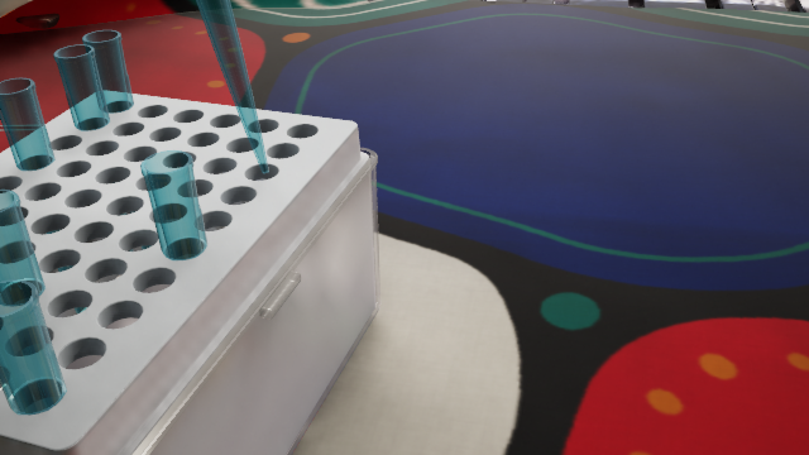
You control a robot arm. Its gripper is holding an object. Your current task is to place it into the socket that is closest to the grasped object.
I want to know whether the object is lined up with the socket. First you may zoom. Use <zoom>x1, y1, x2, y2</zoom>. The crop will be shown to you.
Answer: <zoom>160, 20, 370, 230</zoom>
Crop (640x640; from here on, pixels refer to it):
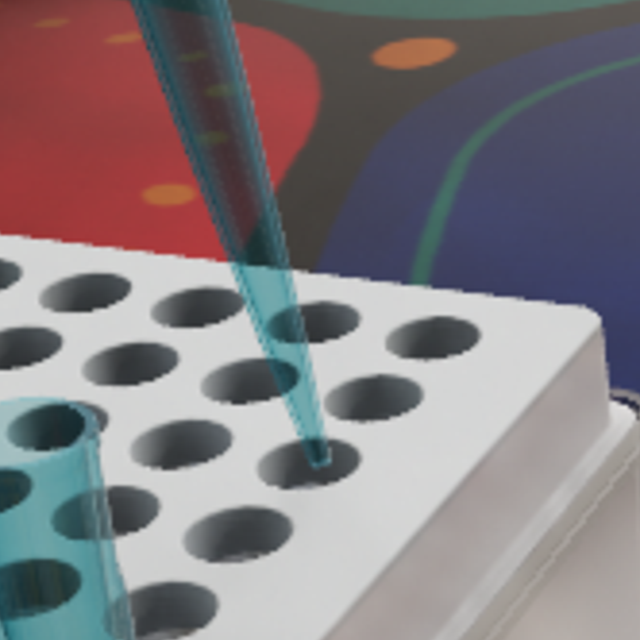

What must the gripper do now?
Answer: Swing the object's top 9° right and 12° towards the camera, pivoting on its leading end. Shift the object 2.2 mm away from the camera. Then slide it straight in.

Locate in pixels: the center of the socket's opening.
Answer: (307, 462)

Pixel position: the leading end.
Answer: (321, 463)

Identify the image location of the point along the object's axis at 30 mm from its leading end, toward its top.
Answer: (194, 53)

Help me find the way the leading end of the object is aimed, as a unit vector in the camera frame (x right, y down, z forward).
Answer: [0.22, 0.90, 0.37]

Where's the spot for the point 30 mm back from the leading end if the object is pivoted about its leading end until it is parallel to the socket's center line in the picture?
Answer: (264, 63)

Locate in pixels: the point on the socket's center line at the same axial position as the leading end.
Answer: (306, 451)

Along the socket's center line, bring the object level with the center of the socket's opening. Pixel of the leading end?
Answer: (322, 475)

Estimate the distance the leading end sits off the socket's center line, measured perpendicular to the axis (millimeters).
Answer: 2.4 mm
